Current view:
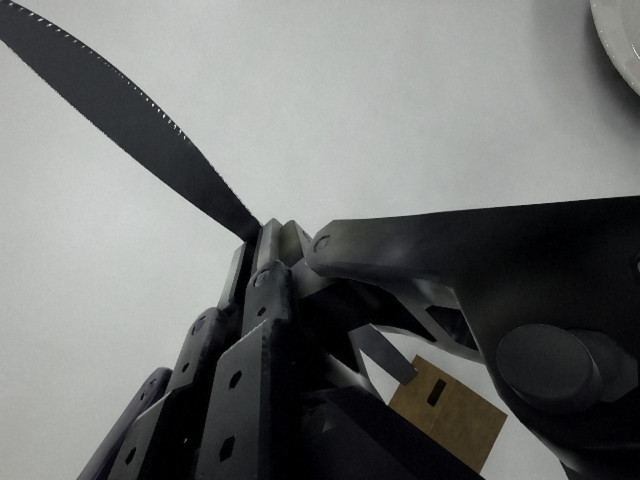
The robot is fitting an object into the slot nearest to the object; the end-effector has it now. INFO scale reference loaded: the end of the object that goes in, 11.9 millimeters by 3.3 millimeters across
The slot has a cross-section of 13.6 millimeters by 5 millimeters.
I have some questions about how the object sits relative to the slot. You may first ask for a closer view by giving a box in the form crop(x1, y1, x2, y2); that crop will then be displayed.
crop(340, 330, 460, 450)
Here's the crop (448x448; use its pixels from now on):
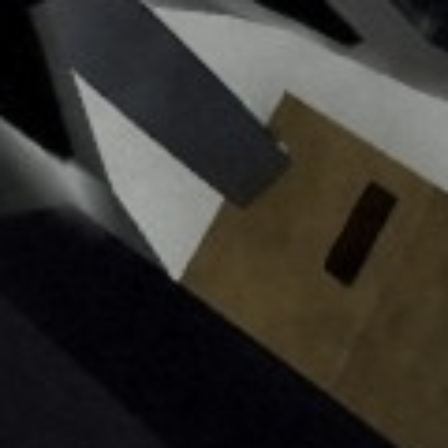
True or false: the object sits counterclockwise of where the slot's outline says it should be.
False.
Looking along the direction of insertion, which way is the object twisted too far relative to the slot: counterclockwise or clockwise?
clockwise
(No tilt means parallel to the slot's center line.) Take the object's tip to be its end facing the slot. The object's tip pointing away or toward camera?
toward
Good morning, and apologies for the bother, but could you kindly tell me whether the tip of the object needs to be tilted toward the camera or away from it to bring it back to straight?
Away
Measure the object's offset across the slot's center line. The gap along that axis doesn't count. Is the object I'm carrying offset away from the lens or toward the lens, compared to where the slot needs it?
It's offset away from the lens.
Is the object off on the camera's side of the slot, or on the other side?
the other side
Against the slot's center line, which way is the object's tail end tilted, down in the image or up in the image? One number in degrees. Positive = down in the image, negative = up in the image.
-7
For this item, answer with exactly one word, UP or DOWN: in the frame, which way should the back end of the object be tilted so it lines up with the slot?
DOWN
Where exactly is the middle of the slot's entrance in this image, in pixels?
(360, 233)
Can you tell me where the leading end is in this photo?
(263, 179)
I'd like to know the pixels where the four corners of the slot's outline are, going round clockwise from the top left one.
(369, 178), (399, 198), (349, 290), (321, 267)
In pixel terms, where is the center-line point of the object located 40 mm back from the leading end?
(87, 18)
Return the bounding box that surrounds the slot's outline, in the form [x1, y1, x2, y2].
[321, 178, 399, 290]
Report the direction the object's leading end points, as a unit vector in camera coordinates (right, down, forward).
[0.66, 0.67, 0.35]
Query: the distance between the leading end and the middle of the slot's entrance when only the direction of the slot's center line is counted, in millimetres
12.0 mm
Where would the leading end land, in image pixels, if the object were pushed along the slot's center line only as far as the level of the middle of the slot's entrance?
(313, 210)
